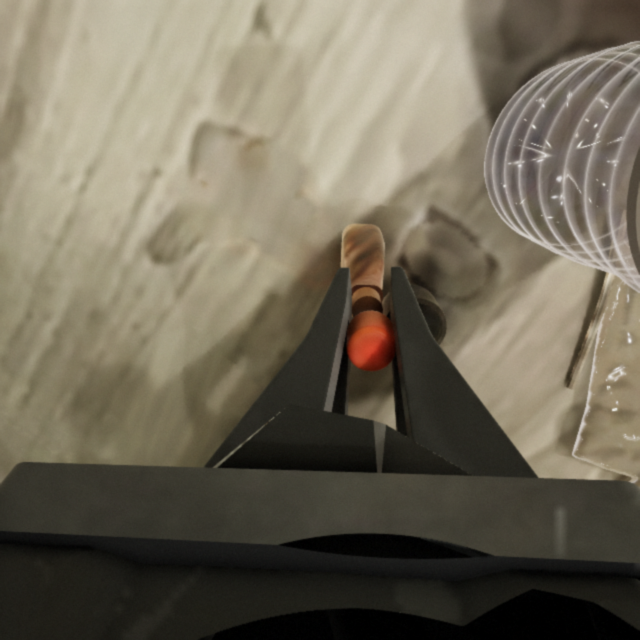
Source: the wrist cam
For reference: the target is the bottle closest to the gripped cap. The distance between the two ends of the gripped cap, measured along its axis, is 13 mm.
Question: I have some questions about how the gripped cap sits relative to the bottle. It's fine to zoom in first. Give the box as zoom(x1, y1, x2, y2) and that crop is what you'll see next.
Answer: zoom(330, 260, 440, 370)
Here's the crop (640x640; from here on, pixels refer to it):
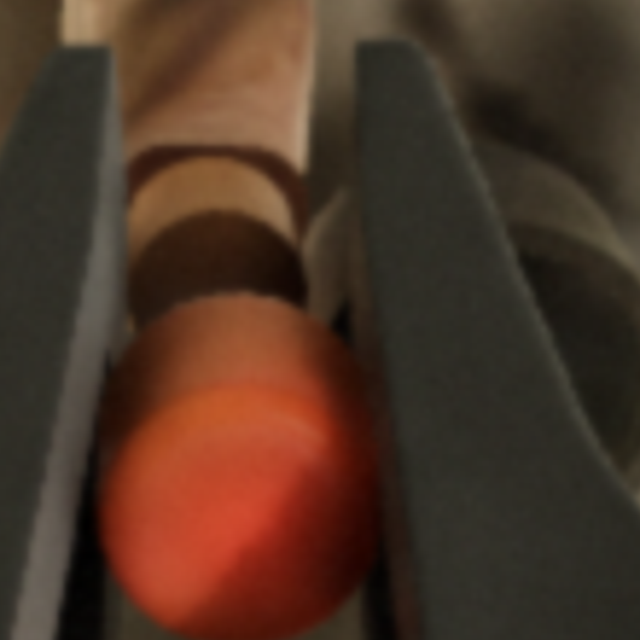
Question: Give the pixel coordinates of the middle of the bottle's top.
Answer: (217, 295)
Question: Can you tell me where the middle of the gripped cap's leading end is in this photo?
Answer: (236, 416)
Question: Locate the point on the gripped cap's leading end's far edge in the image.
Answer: (257, 542)
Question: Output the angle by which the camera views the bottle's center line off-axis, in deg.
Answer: 20 deg
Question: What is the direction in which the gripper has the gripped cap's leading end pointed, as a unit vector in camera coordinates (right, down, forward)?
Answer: [0.09, -0.32, 0.94]
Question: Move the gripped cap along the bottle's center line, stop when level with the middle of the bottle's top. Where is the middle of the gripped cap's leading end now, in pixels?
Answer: (216, 295)
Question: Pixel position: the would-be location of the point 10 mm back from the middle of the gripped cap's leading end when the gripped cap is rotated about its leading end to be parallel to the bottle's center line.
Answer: (251, 503)
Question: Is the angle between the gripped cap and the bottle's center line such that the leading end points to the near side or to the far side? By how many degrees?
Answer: far side, 2 deg
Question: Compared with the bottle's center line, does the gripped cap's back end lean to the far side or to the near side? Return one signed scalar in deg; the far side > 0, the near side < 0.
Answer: -2
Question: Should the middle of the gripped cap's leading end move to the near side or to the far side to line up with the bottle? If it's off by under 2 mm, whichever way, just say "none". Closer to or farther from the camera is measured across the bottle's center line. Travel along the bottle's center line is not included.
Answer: none
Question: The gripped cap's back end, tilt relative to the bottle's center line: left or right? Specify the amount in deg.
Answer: left, 3 deg
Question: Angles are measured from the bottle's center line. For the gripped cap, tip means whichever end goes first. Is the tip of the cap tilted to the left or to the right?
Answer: The tip is tilted to the right.
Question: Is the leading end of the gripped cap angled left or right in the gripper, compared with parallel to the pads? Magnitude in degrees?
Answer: left, 1 deg
